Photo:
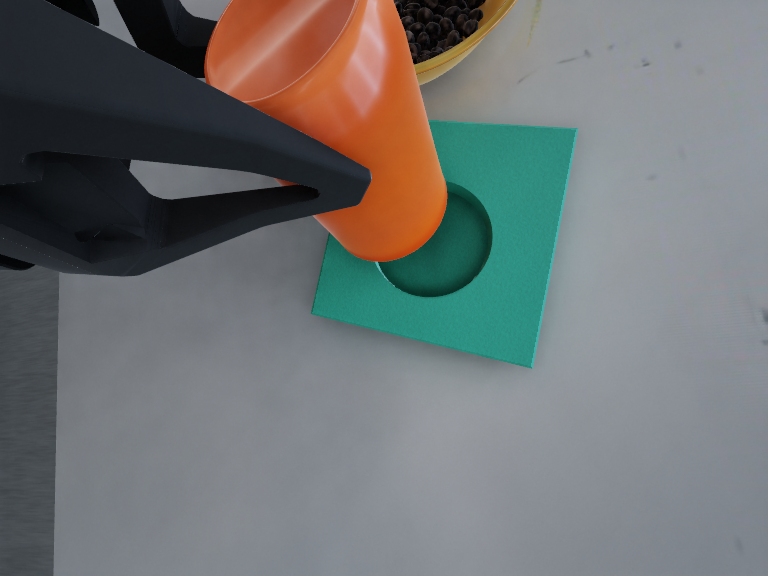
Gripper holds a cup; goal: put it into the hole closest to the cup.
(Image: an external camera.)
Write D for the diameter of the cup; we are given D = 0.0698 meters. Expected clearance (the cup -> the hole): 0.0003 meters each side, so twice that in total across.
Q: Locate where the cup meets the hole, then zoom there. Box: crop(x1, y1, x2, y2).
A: crop(150, 0, 600, 450)
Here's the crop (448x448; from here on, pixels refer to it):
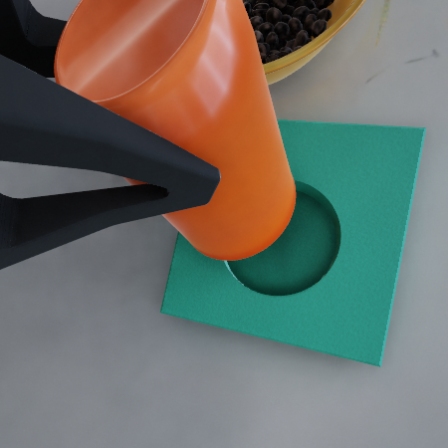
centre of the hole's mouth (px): [277, 236]
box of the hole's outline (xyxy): [220, 179, 340, 295]
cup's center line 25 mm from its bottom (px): [218, 177]
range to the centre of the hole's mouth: 14.5 cm
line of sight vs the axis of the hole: 16°
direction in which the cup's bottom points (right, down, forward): [0.31, 0.18, 0.93]
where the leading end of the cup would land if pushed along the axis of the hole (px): [236, 209]

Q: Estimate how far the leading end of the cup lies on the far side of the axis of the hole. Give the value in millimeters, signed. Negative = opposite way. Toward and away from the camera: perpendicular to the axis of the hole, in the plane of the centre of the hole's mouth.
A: 24.1

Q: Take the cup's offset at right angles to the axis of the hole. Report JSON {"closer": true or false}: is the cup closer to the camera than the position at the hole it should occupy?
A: {"closer": false}

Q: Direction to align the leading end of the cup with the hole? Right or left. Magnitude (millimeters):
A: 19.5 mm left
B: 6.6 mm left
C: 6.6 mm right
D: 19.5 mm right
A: D

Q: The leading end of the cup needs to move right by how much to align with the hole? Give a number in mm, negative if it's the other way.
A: 19.5

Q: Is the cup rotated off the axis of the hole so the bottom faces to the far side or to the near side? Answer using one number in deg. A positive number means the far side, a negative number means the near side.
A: -8

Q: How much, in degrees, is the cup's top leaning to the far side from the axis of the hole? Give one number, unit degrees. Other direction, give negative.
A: 8

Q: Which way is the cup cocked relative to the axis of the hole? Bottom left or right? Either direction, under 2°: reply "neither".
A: right

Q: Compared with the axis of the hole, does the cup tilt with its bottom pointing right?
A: yes
